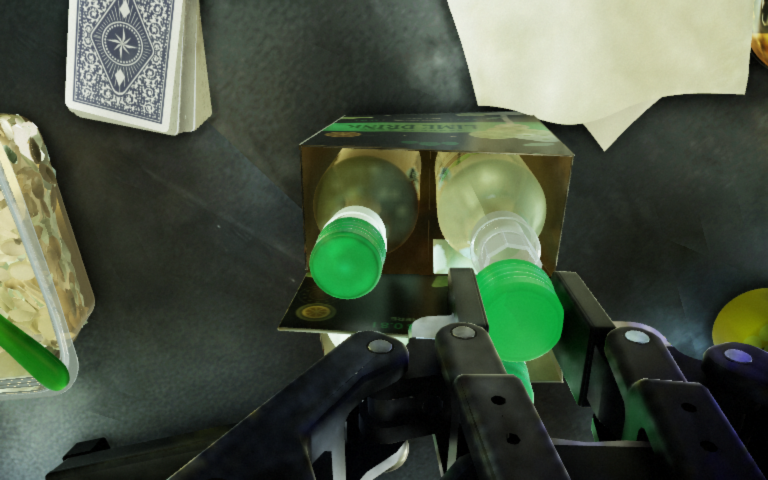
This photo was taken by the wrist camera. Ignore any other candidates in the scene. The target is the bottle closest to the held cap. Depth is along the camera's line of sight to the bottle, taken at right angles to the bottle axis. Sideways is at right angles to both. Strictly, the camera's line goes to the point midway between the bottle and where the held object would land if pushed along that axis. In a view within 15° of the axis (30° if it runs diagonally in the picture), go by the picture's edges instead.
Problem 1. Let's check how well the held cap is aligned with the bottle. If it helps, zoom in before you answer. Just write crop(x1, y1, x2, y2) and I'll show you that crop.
crop(430, 190, 570, 330)
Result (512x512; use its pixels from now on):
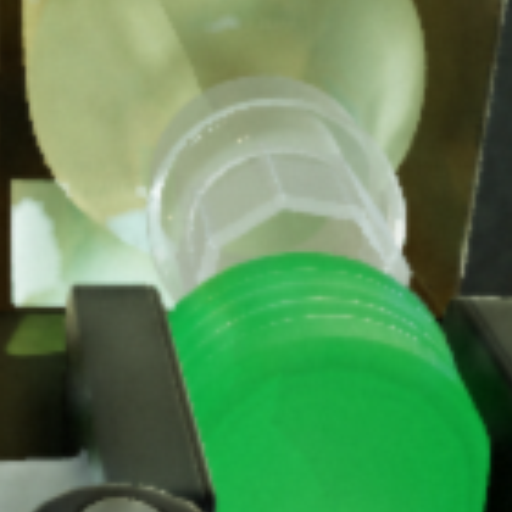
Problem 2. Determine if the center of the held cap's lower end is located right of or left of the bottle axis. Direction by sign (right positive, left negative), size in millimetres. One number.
-3.2
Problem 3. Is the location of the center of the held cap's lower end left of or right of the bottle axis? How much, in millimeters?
Left, 3.2 mm
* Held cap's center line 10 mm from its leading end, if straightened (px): x=307, y=440
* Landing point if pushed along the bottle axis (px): x=257, y=281
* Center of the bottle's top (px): x=299, y=295
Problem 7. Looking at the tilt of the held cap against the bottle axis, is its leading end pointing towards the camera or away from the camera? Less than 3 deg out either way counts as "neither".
neither
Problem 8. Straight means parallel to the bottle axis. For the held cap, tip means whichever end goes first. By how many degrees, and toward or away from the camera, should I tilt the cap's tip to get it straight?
2 degrees, away from the camera.
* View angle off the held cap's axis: 29 deg
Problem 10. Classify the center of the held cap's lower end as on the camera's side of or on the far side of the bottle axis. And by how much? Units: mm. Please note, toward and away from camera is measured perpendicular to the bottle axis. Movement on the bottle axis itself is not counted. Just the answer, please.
Camera's side, 2.5 mm
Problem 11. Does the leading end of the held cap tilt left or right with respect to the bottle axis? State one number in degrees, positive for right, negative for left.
-1
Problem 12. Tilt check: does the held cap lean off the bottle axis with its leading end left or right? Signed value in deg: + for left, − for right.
+1
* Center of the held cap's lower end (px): x=289, y=384
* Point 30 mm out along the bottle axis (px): x=352, y=447
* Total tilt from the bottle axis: 2 deg
